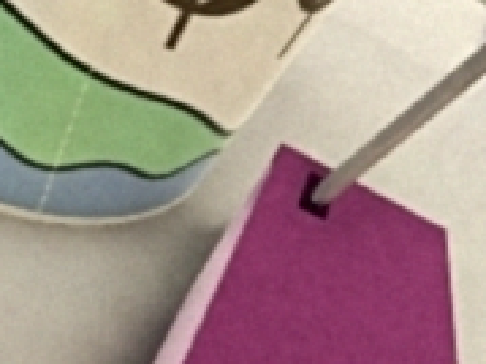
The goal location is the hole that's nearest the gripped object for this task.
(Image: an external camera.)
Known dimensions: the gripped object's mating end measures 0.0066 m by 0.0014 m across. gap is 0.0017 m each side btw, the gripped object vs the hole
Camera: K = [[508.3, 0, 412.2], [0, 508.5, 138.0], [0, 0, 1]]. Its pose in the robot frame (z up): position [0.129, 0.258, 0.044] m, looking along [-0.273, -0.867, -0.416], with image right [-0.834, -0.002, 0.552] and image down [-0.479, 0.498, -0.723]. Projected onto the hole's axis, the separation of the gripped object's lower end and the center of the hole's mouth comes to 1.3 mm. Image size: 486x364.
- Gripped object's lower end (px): [315, 198]
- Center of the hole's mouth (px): [316, 194]
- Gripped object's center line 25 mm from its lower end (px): [438, 96]
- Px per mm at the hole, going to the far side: 3.8
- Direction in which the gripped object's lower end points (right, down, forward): [-0.74, 0.60, 0.32]
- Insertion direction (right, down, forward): [-0.55, 0.72, 0.42]
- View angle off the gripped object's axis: 59 degrees
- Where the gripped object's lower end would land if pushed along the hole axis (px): [311, 204]
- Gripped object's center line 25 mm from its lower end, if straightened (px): [404, 71]
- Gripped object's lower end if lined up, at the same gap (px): [320, 188]

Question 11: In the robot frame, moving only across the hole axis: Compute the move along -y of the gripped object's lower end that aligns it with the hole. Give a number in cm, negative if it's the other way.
0.29

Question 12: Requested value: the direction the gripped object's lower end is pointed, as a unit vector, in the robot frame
[0.24, 0.02, -0.97]

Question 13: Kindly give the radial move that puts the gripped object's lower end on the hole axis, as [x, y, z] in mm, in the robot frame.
[-0.4, -2.9, 0.0]

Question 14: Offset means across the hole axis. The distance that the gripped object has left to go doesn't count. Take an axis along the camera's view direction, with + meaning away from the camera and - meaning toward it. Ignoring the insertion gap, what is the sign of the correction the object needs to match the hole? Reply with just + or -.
+

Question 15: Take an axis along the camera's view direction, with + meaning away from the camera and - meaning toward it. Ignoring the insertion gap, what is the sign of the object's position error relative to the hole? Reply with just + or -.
-

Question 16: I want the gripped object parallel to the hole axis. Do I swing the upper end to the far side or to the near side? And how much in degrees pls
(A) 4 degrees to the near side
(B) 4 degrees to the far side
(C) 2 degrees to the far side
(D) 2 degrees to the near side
A

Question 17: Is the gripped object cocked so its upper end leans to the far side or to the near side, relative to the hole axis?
Far side

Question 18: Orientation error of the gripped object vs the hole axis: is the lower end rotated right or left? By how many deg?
Left, 13 degrees

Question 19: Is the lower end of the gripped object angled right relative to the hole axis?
No
